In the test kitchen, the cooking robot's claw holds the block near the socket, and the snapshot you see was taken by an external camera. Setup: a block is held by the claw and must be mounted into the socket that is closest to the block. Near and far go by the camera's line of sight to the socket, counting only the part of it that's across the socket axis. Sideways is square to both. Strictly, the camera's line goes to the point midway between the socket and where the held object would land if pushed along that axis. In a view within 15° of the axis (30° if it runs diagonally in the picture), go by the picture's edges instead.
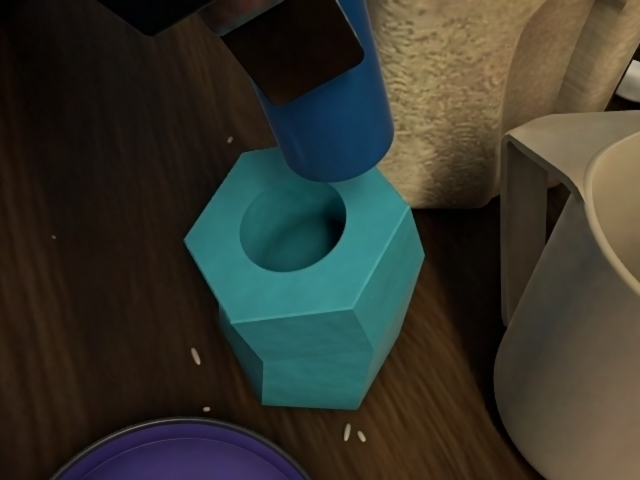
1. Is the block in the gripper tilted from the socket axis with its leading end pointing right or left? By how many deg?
Left, 3°

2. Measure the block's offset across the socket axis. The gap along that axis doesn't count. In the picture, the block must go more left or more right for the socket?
More left

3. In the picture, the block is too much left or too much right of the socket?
Too much right
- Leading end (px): [338, 139]
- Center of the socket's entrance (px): [292, 223]
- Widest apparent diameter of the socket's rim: 112 px
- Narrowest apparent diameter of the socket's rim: 89 px
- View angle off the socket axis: 37°
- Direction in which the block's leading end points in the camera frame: [0.24, 0.57, 0.79]

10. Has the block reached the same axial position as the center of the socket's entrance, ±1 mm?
No
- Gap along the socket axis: 27.2 mm
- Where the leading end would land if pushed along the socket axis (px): [361, 198]
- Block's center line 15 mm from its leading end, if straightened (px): [322, 100]
